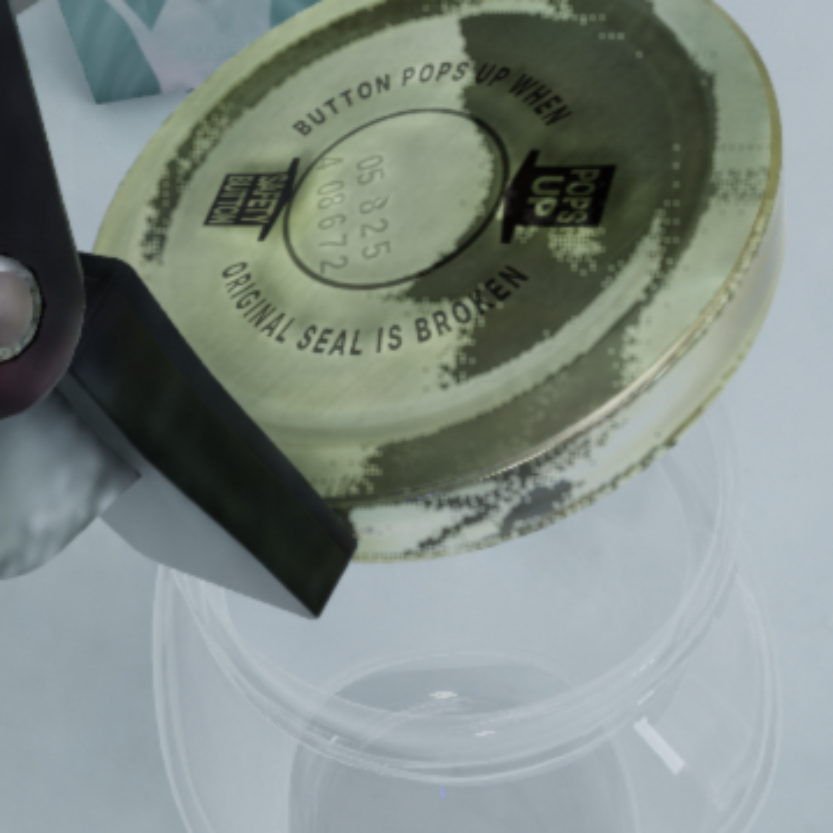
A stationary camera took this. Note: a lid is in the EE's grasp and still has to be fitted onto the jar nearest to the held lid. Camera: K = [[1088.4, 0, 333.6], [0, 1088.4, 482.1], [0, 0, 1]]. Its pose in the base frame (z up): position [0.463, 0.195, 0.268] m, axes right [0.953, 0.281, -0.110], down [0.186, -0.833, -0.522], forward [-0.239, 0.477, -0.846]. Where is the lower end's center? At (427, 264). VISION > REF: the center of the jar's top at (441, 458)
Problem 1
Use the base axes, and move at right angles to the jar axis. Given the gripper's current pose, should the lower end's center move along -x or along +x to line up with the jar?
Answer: +x

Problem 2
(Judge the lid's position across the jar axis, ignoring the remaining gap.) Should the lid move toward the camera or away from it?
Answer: toward

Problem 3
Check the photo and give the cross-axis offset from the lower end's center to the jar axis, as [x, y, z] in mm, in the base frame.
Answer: [4.0, -12.2, 0.0]

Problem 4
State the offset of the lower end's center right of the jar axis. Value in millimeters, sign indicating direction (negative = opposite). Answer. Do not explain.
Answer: -0.4

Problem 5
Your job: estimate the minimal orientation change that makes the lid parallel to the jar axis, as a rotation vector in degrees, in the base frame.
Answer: [-4, 14, 0]

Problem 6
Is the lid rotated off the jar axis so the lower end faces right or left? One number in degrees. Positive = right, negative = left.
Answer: 14

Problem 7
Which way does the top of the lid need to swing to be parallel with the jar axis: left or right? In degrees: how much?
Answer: 14° right

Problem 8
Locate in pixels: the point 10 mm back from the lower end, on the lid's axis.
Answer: (395, 193)

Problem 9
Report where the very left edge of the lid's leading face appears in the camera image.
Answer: (134, 338)

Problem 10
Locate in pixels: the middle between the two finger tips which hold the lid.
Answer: (448, 290)

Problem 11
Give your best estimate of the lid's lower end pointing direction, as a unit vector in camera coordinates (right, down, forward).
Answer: [0.36, 0.49, 0.80]

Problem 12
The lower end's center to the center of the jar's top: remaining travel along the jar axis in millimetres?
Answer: 15.3 mm

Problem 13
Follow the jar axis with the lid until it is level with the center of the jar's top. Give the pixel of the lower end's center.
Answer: (432, 360)

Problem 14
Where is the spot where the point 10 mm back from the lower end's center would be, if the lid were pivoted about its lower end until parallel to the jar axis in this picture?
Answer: (422, 188)
